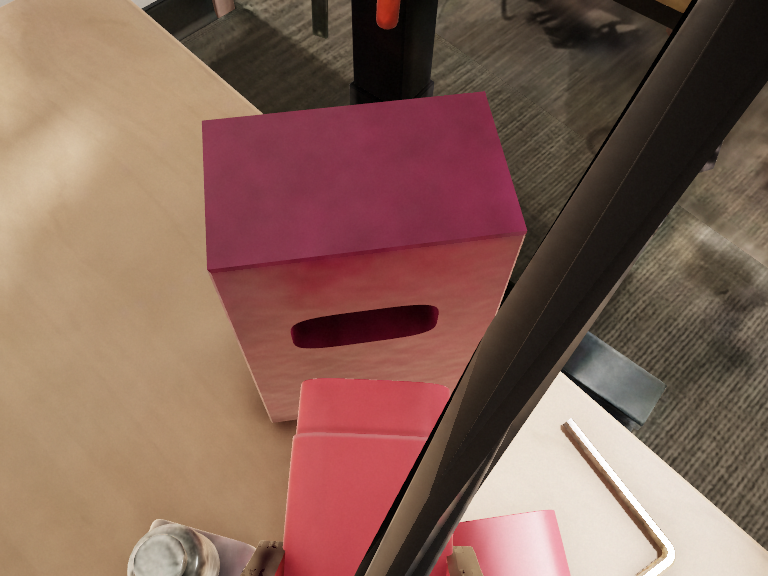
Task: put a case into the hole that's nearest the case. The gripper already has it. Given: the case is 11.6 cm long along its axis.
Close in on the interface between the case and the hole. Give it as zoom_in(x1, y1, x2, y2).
zoom_in(150, 196, 530, 576)
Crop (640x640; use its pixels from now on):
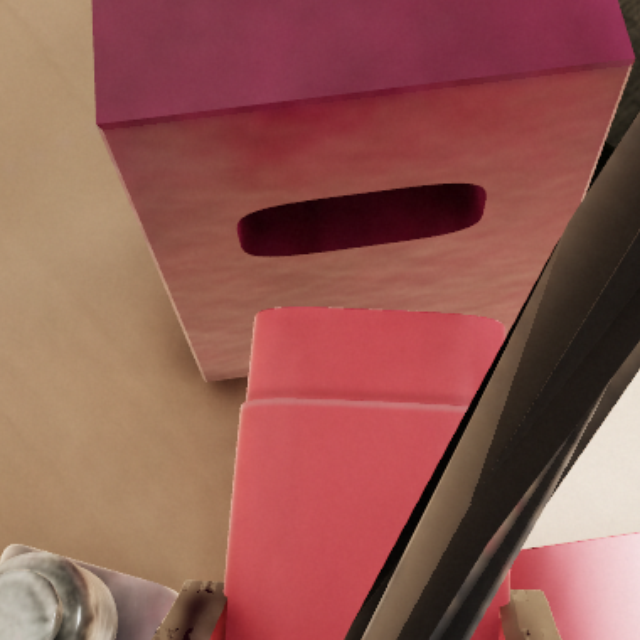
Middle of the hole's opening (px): [362, 221]
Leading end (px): [379, 329]
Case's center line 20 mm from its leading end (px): [373, 453]
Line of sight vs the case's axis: 71 degrees
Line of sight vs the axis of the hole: 65 degrees
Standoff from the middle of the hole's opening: 20 mm
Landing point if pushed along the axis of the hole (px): [362, 221]
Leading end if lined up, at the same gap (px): [379, 329]

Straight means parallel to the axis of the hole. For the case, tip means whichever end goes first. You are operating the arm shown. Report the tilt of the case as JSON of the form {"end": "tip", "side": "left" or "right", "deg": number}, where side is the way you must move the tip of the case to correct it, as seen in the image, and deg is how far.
{"end": "tip", "side": "left", "deg": 11}

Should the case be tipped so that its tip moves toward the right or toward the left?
Its tip should move toward the left.
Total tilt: 11 degrees
